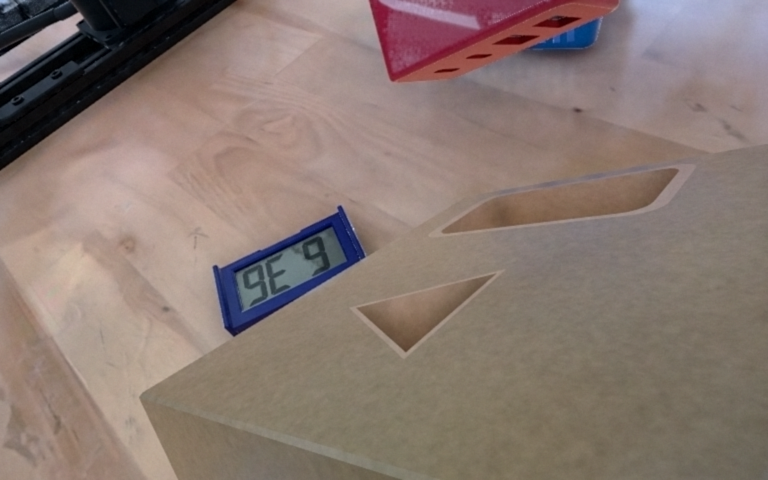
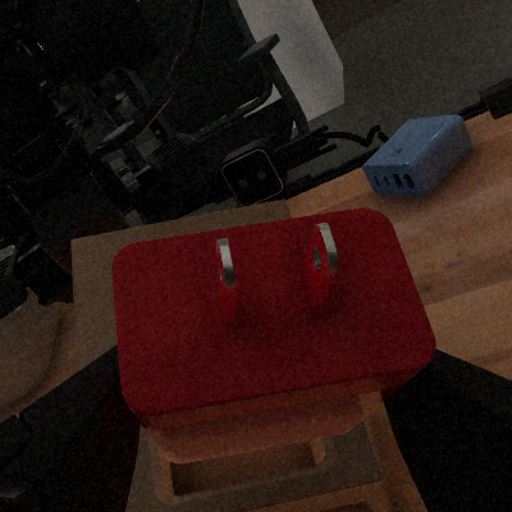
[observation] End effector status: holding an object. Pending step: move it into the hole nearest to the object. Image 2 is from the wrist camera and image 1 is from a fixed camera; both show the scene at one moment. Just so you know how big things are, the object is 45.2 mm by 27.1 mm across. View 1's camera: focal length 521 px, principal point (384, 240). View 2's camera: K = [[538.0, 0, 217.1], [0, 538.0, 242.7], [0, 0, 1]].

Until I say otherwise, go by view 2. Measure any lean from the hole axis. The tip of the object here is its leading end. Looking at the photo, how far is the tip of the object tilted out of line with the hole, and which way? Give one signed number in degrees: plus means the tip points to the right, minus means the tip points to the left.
-3°

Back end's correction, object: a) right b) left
b

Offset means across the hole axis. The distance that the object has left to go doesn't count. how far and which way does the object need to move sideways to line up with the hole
4.2 mm left

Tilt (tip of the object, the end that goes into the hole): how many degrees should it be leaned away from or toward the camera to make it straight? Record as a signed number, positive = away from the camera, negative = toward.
-7°

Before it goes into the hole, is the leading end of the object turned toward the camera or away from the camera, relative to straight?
away

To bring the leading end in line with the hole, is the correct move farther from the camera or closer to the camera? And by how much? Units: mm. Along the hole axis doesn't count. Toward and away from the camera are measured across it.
farther, 1.1 mm

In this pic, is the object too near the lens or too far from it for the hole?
Too near
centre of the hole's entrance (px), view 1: (552, 202)
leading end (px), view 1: (497, 48)
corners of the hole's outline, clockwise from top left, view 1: (433, 235), (492, 197), (684, 165), (646, 210)
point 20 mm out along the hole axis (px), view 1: (528, 113)
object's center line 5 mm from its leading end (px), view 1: (491, 25)
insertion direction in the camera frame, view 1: [0.31, 0.93, 0.21]
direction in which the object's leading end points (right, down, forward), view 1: [0.26, 0.96, 0.10]
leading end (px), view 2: (250, 390)
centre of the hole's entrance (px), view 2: (237, 429)
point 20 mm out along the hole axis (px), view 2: (234, 407)
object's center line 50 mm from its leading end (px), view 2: (265, 313)
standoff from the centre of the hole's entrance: 35.0 mm
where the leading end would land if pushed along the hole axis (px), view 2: (251, 432)
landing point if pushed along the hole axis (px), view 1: (538, 202)

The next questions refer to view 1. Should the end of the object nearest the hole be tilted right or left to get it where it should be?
right

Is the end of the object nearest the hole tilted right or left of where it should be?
left
